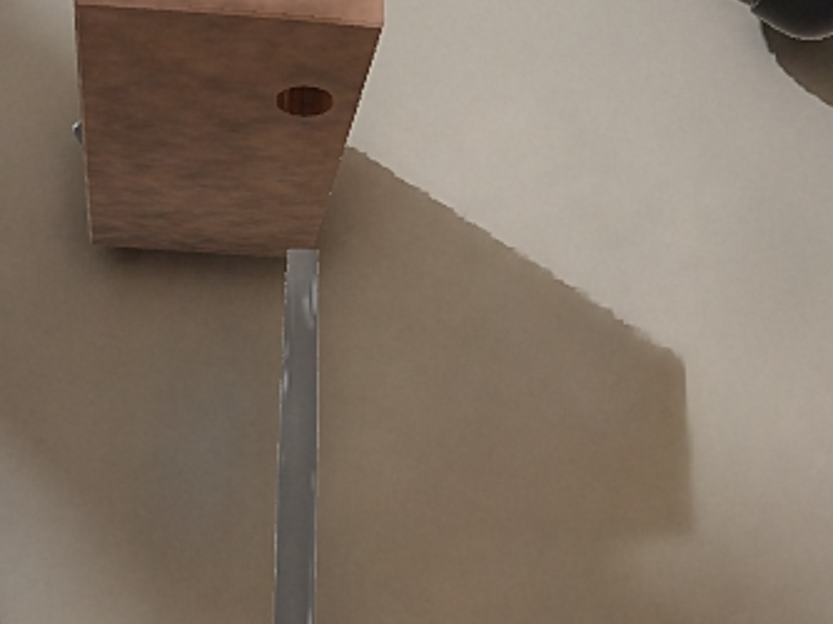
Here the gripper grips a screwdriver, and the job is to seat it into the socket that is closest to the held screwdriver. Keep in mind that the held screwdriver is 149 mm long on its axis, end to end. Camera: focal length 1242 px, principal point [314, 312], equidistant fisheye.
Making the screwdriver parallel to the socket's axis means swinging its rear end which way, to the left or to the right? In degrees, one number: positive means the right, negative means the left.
0
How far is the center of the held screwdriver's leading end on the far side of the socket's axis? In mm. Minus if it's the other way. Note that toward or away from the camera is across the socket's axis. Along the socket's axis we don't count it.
-6
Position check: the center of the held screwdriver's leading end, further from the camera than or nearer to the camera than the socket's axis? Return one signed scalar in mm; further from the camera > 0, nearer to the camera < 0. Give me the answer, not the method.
-6
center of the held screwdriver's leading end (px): [302, 250]
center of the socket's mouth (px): [304, 101]
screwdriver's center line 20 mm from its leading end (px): [299, 390]
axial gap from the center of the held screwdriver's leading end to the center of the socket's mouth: 27 mm
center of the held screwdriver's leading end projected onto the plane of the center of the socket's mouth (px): [306, 80]
